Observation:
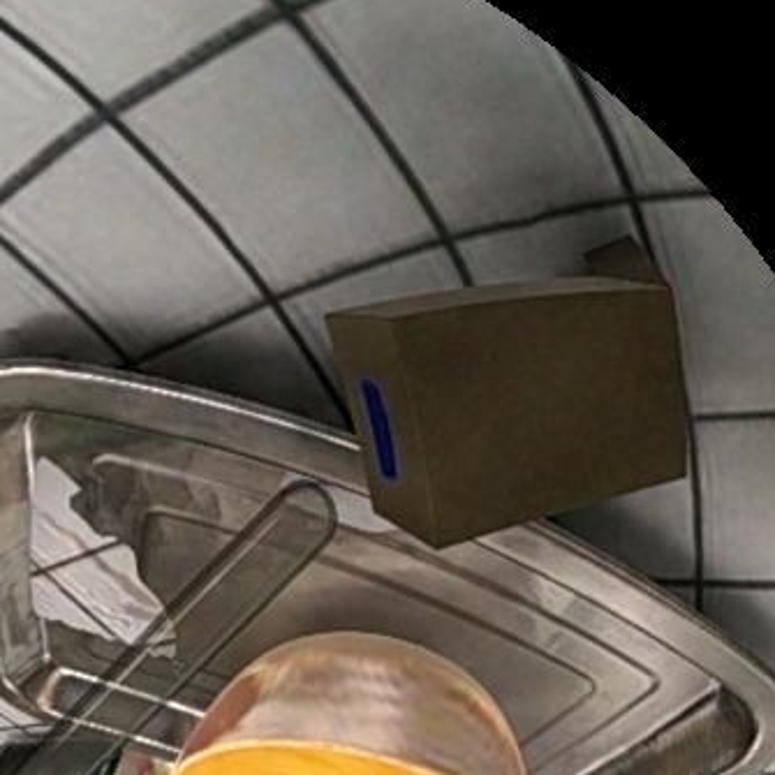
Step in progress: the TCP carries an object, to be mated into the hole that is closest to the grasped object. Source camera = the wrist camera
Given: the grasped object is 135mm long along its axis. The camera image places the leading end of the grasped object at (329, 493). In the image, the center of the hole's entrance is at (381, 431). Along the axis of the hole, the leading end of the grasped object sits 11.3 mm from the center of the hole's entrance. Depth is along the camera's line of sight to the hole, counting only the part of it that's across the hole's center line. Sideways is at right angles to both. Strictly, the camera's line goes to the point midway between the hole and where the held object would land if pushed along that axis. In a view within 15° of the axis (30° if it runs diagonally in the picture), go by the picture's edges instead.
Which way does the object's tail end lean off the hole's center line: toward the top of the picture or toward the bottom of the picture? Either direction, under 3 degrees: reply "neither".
down

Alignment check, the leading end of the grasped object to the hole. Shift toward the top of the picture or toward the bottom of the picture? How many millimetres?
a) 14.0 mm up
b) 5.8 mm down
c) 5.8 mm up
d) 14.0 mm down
c

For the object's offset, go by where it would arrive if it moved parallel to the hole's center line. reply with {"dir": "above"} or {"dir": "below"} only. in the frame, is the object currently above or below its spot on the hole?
{"dir": "below"}

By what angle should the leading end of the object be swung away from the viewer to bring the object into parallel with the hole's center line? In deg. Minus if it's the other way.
1
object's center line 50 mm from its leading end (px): (66, 759)
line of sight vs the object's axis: 71 degrees
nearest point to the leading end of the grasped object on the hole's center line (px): (310, 452)
